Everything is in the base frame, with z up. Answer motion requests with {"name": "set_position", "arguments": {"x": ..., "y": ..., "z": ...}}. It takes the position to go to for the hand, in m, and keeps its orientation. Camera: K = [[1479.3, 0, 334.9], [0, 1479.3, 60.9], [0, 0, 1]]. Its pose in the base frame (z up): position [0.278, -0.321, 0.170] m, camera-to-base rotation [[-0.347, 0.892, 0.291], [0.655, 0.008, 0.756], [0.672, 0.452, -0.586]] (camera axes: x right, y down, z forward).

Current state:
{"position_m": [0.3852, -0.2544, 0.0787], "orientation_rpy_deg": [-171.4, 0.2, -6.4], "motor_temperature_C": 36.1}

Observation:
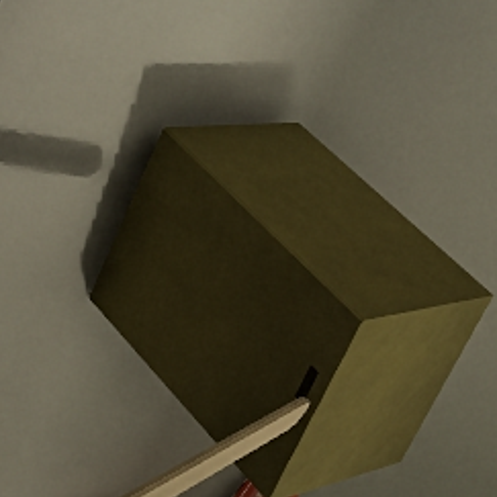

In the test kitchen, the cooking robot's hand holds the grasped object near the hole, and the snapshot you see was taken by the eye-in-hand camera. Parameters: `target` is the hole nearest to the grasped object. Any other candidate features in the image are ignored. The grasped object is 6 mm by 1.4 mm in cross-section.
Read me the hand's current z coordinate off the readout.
0.0787 m
